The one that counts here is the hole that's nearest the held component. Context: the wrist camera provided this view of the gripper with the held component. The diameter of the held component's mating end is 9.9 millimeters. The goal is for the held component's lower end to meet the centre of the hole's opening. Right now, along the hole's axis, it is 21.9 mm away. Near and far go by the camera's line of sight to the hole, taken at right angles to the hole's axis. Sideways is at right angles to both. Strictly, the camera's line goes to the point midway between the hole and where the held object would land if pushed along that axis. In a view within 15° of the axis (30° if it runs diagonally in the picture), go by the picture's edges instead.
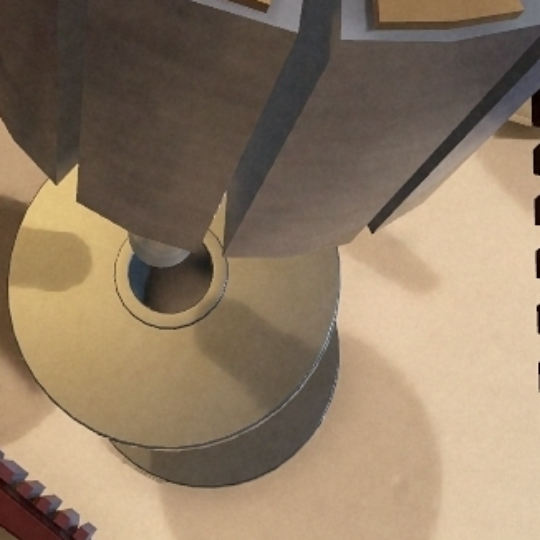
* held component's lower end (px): [161, 235]
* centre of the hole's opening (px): [170, 270]
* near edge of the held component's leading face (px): [175, 266]
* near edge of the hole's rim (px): [188, 308]
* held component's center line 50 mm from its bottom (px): [200, 114]
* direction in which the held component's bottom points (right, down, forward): [-0.10, 0.42, 0.90]
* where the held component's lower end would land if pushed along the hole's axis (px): [179, 274]
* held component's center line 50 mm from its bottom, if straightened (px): [98, 101]
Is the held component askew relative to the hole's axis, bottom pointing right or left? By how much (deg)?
left, 10.6 deg
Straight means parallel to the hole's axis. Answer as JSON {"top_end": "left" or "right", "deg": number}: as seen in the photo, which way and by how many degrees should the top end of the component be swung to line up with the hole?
{"top_end": "left", "deg": 10.6}
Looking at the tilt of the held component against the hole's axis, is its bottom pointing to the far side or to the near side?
far side
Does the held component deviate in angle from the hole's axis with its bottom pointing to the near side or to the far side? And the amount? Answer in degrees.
far side, 7.2 deg
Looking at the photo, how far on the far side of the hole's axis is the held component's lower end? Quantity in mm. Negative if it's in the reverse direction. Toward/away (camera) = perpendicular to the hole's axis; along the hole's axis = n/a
-1
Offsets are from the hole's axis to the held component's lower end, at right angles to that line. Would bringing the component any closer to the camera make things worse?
Yes
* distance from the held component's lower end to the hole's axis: 2 mm
